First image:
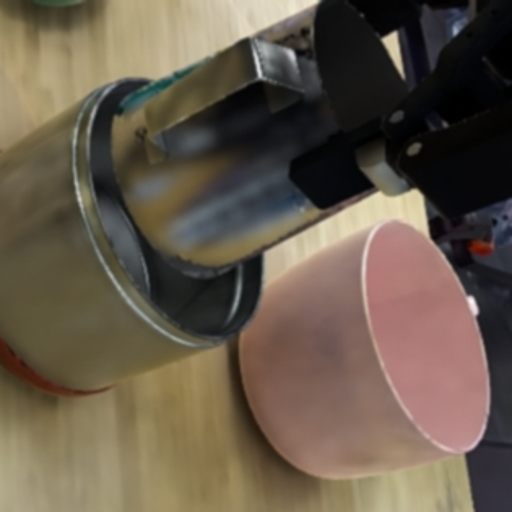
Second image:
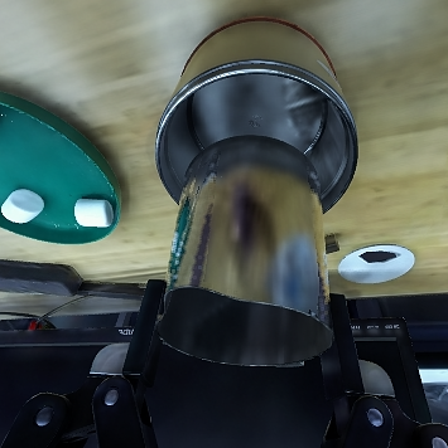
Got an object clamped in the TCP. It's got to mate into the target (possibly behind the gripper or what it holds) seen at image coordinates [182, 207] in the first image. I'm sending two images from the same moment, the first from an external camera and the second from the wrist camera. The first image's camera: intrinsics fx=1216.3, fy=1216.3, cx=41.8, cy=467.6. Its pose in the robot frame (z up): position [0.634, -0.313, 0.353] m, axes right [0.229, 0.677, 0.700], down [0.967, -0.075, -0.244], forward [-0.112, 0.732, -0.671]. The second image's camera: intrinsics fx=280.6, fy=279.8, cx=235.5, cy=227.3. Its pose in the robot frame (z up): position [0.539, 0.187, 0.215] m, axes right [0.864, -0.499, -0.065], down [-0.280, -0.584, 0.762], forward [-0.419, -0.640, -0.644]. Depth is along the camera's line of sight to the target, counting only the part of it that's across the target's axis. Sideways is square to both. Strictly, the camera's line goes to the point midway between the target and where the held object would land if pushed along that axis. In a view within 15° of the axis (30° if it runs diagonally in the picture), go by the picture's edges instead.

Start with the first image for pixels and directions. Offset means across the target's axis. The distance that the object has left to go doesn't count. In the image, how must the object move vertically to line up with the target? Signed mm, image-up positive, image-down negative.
-9 mm
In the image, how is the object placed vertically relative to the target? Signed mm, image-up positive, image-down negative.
+9 mm
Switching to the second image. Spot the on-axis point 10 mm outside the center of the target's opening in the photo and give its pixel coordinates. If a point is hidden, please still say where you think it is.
[253, 185]
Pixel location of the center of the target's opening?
[253, 174]
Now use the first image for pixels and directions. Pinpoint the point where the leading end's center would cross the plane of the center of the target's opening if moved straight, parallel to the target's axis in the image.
[165, 190]
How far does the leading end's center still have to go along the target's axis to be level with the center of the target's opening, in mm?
6 mm
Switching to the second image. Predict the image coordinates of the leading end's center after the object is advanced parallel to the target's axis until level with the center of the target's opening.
[250, 188]
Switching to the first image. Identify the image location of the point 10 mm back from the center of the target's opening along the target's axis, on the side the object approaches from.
[201, 198]
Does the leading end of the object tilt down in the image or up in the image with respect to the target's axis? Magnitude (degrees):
0 degrees
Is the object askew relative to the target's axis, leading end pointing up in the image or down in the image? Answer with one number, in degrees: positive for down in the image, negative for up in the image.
0
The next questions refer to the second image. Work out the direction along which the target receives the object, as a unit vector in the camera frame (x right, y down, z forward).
[0.07, -0.76, 0.64]
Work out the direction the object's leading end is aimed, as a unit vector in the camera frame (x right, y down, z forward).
[0.07, -0.75, 0.65]
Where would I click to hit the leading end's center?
[250, 194]
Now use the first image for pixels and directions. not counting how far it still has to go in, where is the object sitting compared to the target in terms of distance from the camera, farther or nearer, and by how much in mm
nearer, 6 mm
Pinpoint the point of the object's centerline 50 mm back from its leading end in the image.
[281, 131]
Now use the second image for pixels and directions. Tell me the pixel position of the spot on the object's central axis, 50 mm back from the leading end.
[246, 265]
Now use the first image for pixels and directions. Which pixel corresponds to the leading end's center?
[176, 184]
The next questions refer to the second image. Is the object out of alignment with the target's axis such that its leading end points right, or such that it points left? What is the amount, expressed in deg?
0 degrees
